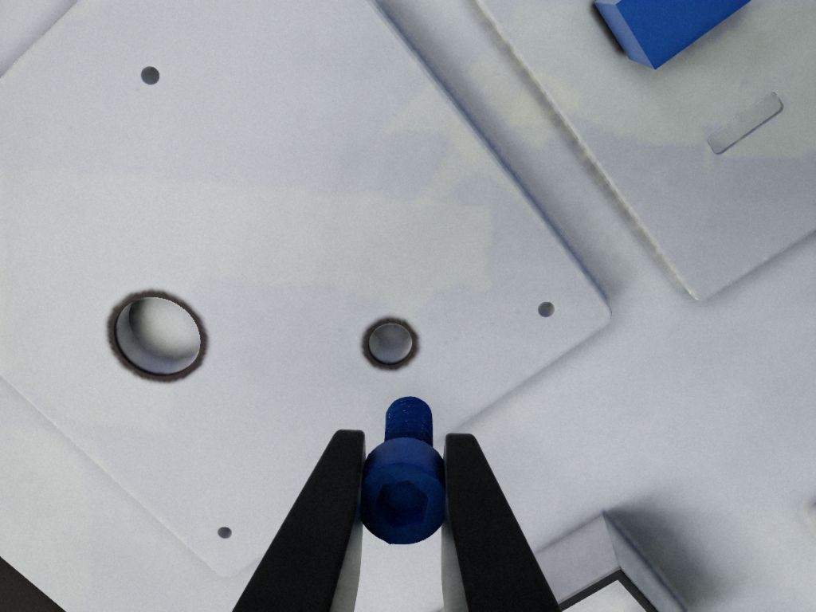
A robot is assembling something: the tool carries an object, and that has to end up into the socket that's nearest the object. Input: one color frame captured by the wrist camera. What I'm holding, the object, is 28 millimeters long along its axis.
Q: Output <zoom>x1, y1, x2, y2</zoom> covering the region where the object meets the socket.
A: <zoom>230, 220, 550, 540</zoom>
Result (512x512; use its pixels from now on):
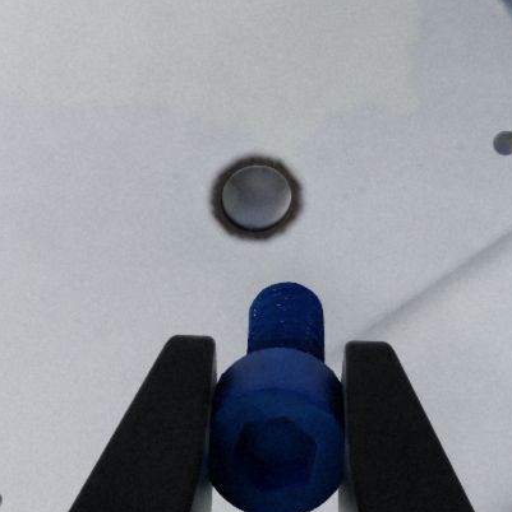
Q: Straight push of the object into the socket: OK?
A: Not yet. Swing the object's back end 5.5° further from the camera, pivoting on its leading end. Move the object 4.9 mm to the left and 2.7 mm further from the camera. Then guide it straight in.
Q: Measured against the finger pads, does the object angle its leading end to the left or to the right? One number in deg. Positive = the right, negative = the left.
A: 1.2
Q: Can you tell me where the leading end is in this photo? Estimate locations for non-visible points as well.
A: (286, 314)
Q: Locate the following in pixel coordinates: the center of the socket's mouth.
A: (256, 199)
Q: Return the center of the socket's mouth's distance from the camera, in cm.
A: 16.5 cm
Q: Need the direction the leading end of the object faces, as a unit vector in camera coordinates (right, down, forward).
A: [0.03, -0.29, 0.96]
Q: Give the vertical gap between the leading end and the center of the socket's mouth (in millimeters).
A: 33.4 mm
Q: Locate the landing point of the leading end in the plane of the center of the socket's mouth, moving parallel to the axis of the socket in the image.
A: (296, 184)
